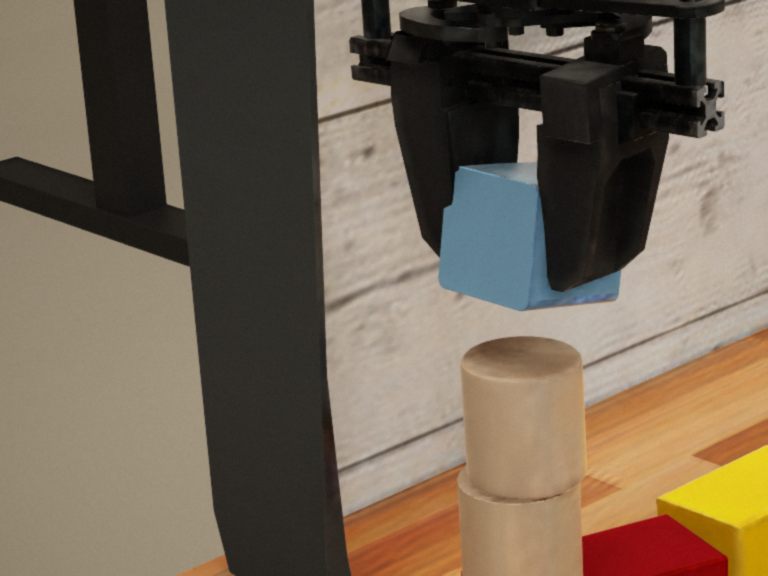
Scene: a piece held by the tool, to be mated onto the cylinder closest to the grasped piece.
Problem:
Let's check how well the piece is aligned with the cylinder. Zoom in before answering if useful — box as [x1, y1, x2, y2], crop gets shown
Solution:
[370, 170, 680, 480]
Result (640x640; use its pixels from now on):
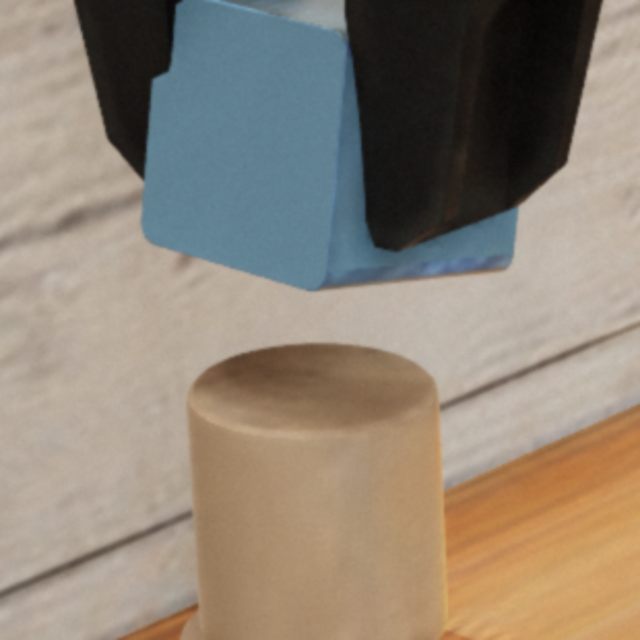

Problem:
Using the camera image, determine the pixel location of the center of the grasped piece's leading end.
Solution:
[324, 258]

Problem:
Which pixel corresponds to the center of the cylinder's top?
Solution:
[311, 383]

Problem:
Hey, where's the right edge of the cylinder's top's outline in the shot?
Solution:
[437, 379]

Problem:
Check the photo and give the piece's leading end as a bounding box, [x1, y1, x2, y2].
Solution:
[139, 224, 511, 296]

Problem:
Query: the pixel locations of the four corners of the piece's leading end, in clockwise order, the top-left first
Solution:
[139, 241], [326, 224], [511, 275], [322, 296]

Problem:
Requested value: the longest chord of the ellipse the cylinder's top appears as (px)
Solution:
250 px

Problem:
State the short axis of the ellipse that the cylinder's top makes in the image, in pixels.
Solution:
92 px

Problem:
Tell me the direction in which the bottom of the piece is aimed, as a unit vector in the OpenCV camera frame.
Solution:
[-0.07, 0.98, 0.20]

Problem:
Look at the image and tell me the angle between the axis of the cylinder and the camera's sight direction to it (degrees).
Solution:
68 deg

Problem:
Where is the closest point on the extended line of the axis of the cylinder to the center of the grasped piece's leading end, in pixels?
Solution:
[306, 253]

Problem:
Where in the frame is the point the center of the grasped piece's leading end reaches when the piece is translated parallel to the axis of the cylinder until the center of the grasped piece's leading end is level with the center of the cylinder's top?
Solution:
[329, 389]

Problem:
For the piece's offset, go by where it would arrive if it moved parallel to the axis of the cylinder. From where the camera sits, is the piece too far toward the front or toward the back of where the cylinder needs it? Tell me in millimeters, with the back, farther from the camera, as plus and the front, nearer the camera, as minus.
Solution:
-1.9 mm

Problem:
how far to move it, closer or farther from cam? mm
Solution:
farther, 1.9 mm

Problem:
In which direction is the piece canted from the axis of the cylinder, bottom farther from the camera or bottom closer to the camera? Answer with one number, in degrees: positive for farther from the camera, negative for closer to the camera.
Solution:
-9

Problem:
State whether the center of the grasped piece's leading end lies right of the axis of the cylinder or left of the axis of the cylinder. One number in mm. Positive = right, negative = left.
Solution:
2.0

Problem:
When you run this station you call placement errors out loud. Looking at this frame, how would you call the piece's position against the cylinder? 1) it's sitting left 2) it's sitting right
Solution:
2

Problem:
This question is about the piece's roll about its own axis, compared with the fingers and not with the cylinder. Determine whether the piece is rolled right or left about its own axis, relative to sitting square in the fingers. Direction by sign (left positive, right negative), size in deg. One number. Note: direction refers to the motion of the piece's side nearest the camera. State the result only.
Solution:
7
